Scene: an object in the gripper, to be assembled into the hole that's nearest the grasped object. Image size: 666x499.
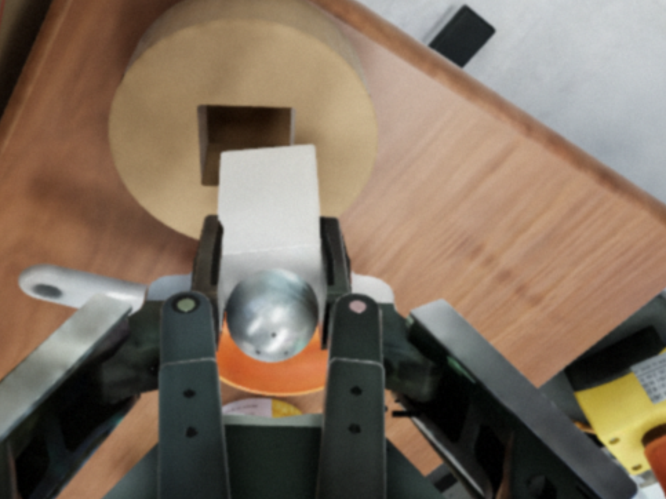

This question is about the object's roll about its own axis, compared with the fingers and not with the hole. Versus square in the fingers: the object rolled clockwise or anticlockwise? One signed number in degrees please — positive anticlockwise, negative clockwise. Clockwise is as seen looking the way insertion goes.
8

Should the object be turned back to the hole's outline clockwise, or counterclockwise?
clockwise

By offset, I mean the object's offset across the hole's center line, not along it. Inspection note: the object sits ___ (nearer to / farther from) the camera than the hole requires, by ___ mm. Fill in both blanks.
Farther from, 9.3 mm

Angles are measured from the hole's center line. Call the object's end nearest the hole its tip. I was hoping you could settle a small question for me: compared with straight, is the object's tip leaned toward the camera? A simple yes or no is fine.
No

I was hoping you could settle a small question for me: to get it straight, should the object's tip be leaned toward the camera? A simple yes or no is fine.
Yes

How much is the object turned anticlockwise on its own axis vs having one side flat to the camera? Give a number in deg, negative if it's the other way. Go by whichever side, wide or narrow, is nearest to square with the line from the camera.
6

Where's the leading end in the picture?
[272, 187]

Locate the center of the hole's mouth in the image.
[247, 148]

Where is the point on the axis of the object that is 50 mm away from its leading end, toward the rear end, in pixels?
[272, 273]

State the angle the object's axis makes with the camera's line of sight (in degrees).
31 degrees

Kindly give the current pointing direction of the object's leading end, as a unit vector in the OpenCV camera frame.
[-0.09, -0.51, 0.86]

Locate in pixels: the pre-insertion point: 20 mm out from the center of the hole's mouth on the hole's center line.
[245, 178]

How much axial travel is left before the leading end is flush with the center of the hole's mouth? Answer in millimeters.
12.0 mm

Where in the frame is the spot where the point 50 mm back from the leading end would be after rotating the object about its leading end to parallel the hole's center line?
[273, 283]

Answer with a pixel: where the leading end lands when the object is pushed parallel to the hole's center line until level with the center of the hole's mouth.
[272, 169]
